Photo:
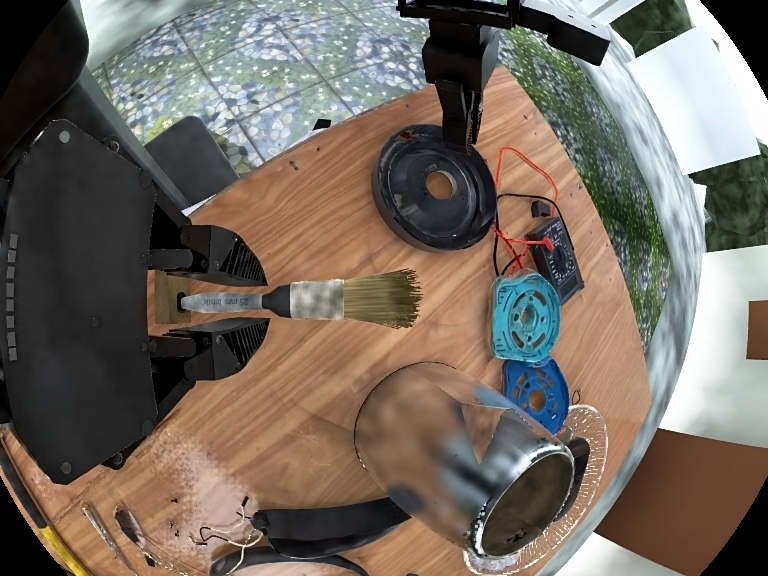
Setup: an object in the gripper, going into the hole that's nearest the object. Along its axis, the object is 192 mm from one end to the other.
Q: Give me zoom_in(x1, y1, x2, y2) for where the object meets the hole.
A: zoom_in(130, 260, 230, 360)
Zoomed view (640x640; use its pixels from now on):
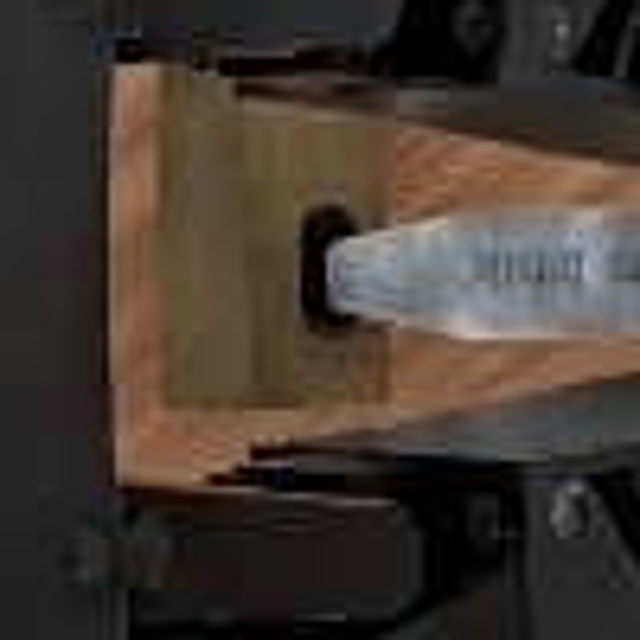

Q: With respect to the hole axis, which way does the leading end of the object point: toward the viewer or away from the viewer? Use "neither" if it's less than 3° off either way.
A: Away

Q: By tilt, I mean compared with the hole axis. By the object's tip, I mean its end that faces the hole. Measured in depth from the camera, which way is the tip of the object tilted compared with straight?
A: Away from the camera

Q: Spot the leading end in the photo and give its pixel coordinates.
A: (345, 276)

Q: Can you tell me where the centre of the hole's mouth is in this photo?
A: (330, 271)

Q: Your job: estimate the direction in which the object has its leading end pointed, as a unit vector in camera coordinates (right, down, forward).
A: [-0.95, 0.04, 0.31]

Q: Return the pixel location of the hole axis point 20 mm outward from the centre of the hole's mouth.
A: (426, 268)

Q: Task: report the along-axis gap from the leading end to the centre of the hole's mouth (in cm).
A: 0.31

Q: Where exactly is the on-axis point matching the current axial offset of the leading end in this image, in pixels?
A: (344, 271)

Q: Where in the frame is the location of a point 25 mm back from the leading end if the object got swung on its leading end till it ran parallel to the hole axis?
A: (469, 272)

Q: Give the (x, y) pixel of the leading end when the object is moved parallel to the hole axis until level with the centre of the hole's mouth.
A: (331, 276)
